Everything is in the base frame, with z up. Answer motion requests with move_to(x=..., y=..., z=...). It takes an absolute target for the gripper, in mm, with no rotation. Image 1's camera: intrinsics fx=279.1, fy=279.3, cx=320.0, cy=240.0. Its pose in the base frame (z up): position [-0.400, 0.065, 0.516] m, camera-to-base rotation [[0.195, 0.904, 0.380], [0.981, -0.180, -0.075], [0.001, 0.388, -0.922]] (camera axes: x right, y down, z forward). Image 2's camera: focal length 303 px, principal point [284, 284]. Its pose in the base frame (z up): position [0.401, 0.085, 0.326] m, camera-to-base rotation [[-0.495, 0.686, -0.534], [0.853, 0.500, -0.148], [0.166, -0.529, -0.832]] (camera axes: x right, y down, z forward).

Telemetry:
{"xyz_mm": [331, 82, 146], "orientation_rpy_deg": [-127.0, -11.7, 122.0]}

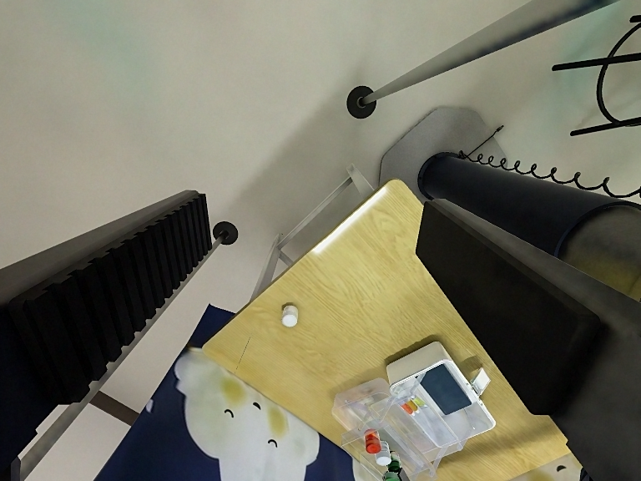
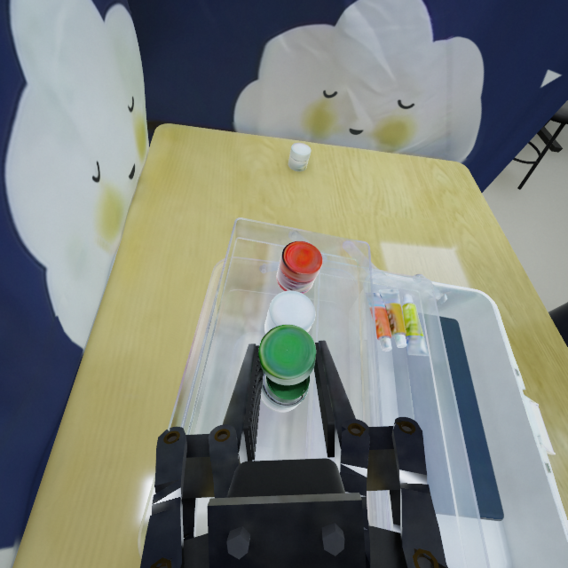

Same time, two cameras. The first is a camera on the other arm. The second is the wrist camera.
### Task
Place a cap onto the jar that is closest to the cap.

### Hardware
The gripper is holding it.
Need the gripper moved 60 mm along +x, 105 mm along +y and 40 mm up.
move_to(x=391, y=187, z=186)
